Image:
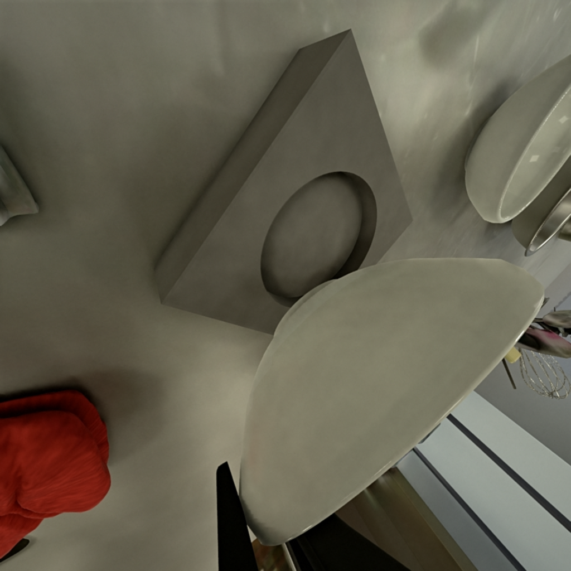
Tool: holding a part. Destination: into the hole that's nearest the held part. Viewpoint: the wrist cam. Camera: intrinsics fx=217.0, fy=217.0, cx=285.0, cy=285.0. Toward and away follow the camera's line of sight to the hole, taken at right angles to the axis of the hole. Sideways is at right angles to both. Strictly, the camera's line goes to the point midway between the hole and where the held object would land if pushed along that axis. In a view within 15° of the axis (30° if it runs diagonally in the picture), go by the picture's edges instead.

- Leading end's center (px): (312, 315)
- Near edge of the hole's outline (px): (283, 205)
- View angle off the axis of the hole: 49 degrees
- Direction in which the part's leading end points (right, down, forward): [-0.57, -0.63, 0.53]
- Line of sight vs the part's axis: 69 degrees
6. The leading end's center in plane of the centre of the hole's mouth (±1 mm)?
No
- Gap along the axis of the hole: 0.0240 m
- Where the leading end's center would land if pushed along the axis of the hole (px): (288, 290)
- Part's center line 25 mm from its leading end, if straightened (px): (346, 351)
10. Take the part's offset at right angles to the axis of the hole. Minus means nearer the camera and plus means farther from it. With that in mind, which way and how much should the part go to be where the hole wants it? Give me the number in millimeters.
+2.3 mm
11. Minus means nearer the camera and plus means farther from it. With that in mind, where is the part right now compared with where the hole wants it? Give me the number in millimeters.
-2.3 mm
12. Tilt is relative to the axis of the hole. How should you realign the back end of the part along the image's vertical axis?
Tilt it up
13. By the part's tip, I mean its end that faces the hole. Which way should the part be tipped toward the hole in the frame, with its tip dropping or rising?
dropping
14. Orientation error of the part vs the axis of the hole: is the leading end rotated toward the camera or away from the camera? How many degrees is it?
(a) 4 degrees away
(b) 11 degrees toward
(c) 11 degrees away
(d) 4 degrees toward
b
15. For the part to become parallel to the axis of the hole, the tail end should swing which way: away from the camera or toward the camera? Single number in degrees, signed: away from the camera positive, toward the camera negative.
-11
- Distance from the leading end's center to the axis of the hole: 0.0317 m
